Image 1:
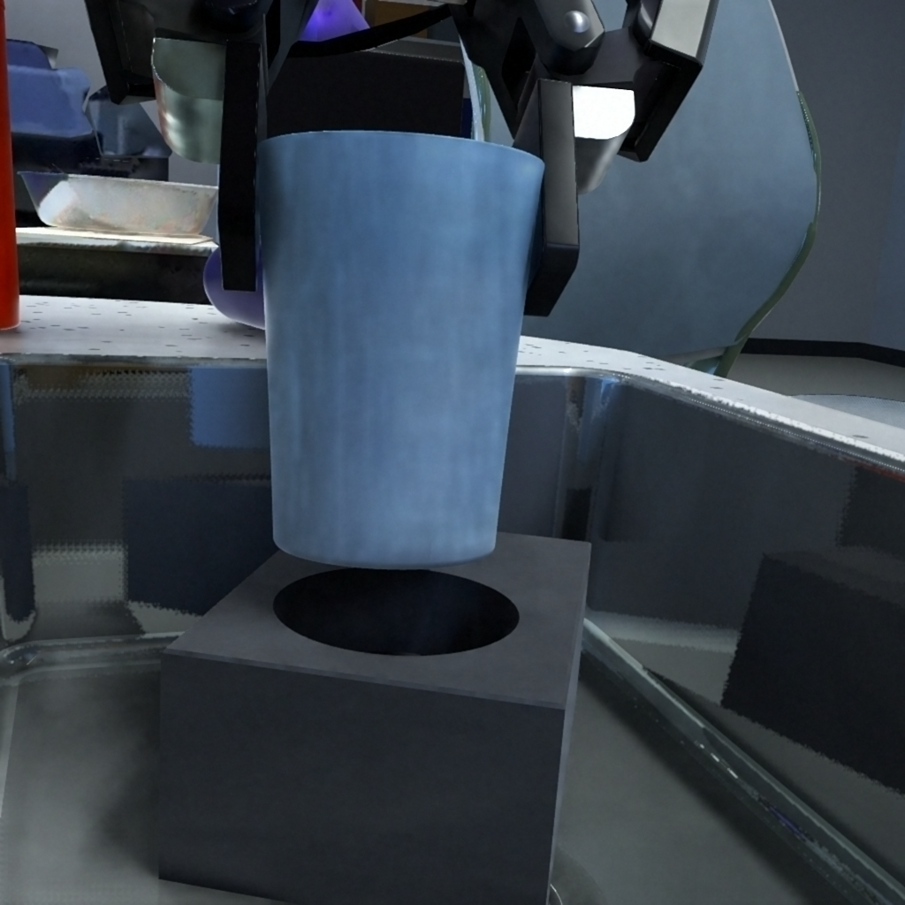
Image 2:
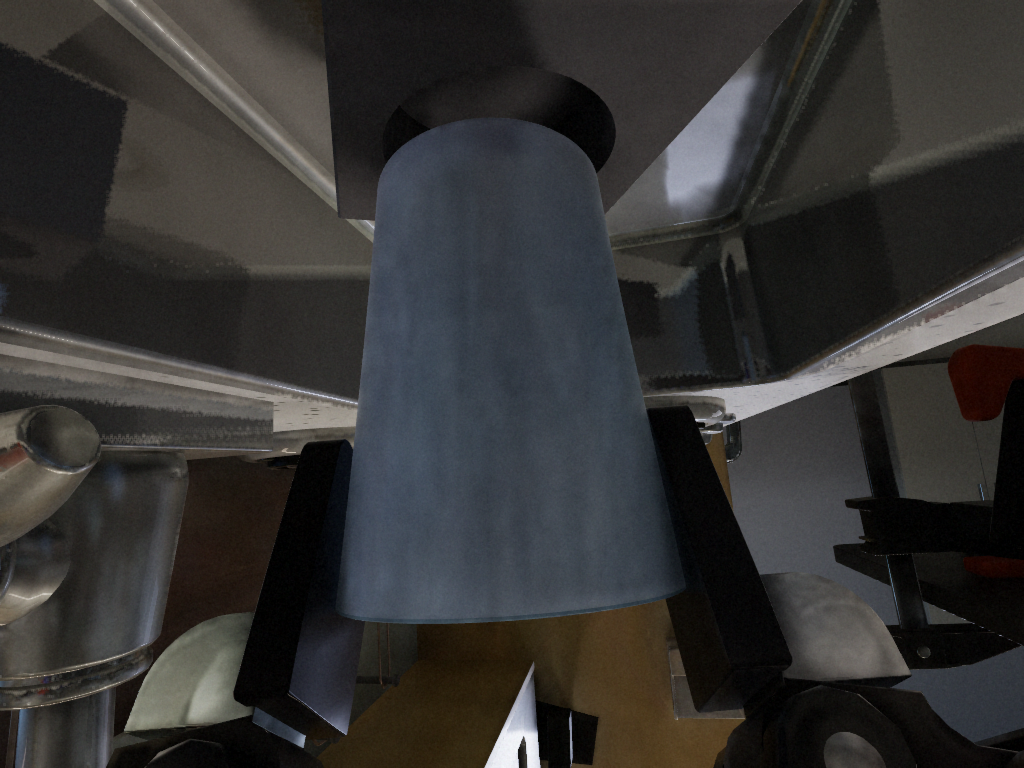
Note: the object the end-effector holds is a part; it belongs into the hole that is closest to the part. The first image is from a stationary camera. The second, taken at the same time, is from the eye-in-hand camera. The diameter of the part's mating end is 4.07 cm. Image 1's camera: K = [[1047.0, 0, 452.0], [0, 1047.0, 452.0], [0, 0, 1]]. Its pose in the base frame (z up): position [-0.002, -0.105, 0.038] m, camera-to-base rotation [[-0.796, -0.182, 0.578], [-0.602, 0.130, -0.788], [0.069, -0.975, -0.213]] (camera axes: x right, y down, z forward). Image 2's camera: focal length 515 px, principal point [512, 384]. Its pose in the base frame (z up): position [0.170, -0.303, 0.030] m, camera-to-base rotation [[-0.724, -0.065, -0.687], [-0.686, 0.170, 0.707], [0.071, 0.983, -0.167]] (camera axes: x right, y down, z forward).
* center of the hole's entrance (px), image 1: [397, 606]
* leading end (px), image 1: [384, 546]
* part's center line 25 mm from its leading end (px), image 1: [390, 404]
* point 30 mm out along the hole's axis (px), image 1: [407, 439]
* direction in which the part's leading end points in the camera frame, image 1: [-0.05, 0.99, 0.11]
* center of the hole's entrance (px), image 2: [499, 154]
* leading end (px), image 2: [488, 196]
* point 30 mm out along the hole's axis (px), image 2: [511, 306]
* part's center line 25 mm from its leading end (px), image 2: [496, 325]
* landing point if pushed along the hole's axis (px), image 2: [485, 145]
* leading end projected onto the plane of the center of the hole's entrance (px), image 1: [381, 600]

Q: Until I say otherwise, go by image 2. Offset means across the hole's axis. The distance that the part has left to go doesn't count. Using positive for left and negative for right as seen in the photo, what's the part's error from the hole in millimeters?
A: +3 mm

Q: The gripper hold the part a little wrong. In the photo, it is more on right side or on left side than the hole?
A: Left side

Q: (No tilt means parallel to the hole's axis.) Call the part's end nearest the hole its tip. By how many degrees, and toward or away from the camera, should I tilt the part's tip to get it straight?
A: 6 degrees, toward the camera.

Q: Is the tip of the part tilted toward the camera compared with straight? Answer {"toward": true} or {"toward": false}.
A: {"toward": false}

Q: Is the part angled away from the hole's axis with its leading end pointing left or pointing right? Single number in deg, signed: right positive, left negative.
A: 0

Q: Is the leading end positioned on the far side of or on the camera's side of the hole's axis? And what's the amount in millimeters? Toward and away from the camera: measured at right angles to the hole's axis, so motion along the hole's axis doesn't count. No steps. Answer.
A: camera's side, 3 mm
